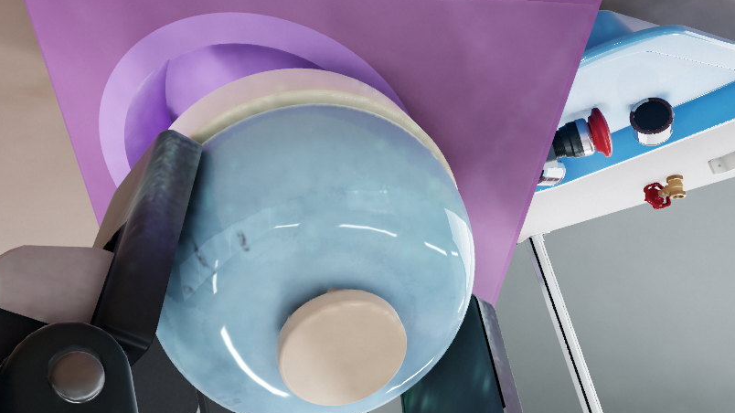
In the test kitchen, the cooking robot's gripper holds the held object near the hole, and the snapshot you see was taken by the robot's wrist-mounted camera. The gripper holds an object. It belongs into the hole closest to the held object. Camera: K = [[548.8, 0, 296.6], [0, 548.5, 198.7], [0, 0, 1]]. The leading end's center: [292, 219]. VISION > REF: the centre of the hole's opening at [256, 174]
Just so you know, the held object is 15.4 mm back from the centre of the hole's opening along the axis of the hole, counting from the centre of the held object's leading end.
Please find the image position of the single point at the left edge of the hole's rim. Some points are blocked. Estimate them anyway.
[124, 126]

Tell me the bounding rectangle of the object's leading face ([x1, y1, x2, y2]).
[135, 68, 434, 340]

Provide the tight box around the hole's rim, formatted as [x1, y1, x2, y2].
[124, 44, 394, 269]

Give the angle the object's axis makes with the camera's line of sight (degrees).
28.8

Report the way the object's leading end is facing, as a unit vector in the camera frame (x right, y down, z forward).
[-0.18, -0.42, 0.89]

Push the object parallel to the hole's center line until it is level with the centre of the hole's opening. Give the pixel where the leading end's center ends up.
[304, 177]

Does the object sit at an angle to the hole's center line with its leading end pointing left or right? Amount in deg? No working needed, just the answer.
15.8° left

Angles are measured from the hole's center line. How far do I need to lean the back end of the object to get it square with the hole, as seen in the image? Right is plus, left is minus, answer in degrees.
-15.8°

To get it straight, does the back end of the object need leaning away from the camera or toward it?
Away from the camera

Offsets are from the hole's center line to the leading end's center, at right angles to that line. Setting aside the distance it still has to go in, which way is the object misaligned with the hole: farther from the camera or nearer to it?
Nearer

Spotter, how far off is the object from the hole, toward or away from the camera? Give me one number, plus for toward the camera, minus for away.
+4 mm
